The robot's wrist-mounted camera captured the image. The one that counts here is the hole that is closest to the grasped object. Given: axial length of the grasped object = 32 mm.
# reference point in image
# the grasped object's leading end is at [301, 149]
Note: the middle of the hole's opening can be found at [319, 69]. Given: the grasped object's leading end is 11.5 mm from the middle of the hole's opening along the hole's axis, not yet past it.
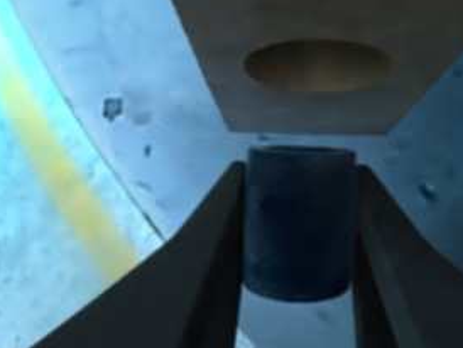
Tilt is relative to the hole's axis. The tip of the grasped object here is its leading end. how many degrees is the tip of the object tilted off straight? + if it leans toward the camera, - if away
+15°
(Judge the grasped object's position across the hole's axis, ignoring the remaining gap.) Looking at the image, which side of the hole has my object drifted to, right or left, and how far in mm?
Left, 3 mm
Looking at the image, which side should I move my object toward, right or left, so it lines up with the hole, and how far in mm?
Right, 3 mm
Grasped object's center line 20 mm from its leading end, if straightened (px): [300, 239]
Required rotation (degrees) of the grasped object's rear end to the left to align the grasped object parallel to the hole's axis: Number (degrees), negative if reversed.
-2
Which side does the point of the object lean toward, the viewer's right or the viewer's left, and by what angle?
The viewer's right, 2°
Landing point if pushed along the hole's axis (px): [302, 99]
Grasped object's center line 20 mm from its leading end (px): [298, 236]
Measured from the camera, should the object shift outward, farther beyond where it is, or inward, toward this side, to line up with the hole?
Inward
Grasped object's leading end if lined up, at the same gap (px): [319, 129]
